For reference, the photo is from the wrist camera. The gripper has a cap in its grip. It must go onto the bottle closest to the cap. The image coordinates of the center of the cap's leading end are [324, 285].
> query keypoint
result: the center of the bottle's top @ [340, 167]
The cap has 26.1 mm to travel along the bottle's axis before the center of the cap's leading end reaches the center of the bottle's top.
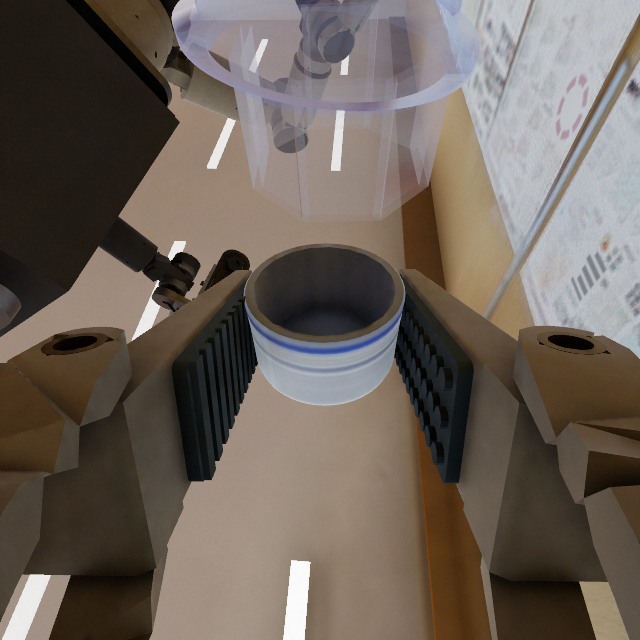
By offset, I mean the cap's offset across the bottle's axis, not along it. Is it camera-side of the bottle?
Yes.
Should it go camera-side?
No.
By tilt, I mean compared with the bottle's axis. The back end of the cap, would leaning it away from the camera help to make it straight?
Yes
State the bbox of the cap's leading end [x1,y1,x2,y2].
[243, 242, 405, 344]
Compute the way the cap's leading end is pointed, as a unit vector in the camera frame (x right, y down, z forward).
[-0.02, -0.73, -0.68]
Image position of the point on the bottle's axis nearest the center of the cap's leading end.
[338, 278]
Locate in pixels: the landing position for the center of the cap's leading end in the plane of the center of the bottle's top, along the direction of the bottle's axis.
[320, 174]
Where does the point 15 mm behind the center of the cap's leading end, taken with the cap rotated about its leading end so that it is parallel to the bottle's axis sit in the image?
[325, 326]
